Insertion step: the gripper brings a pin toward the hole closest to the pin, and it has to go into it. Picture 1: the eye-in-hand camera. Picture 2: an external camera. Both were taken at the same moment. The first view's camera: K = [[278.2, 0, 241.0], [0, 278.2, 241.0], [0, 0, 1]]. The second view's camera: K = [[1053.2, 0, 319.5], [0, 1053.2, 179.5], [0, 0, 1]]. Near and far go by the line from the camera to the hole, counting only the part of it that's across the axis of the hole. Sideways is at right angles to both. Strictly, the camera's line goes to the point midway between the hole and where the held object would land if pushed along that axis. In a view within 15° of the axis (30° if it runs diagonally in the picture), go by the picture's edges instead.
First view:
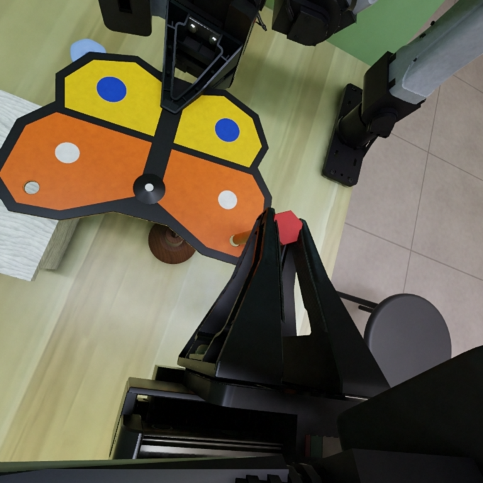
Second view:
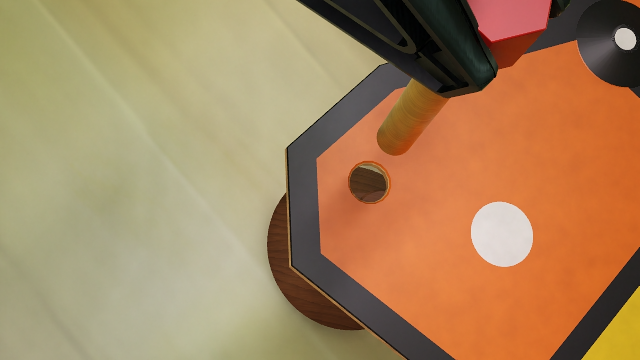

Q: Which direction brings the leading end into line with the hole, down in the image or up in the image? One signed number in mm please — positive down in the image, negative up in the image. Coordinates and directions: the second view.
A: 4.7
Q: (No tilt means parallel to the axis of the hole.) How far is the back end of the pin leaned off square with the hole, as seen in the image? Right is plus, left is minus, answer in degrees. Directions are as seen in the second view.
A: -5°
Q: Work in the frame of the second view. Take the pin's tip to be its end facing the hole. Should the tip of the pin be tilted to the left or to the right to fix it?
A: The tip should be tilted to the left.
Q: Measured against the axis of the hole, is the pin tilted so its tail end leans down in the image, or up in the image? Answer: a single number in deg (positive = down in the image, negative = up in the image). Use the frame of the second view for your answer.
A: 0
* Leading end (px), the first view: (236, 239)
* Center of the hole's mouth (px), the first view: (235, 240)
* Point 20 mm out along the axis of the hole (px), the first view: (241, 236)
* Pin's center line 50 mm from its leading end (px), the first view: (261, 233)
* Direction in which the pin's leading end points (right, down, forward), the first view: [-0.30, 0.06, 0.95]
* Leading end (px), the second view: (393, 139)
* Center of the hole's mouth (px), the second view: (369, 182)
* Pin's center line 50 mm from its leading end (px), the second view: (449, 63)
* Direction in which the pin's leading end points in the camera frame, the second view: [-0.13, 0.23, 0.96]
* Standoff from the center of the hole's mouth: 20.8 mm
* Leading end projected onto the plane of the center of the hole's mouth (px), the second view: (369, 163)
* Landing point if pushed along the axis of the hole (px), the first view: (230, 243)
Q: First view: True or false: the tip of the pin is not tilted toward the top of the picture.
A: False
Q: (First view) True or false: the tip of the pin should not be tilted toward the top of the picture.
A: True
